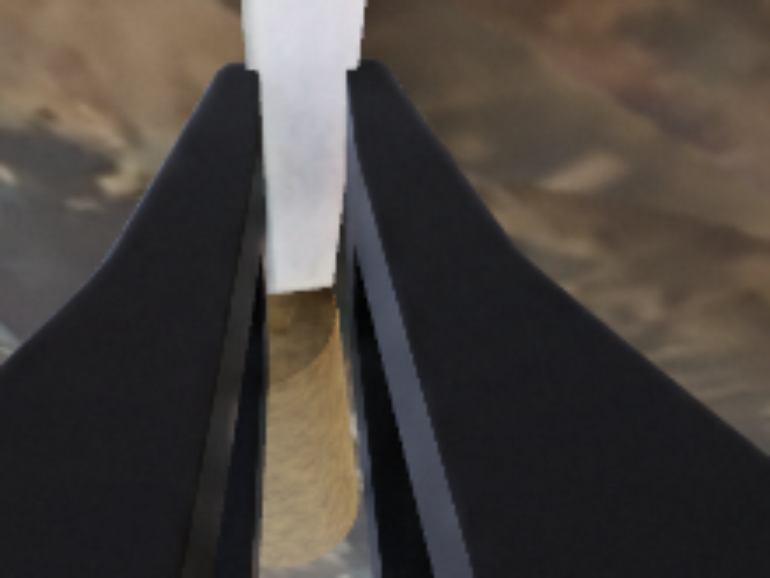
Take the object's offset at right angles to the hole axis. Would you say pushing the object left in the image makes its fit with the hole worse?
No

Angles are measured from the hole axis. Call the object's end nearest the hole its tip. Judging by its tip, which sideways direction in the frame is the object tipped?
Left

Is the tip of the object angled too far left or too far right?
Too far left

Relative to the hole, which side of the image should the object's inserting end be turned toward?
Right

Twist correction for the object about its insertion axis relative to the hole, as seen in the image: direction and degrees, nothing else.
clockwise 11°
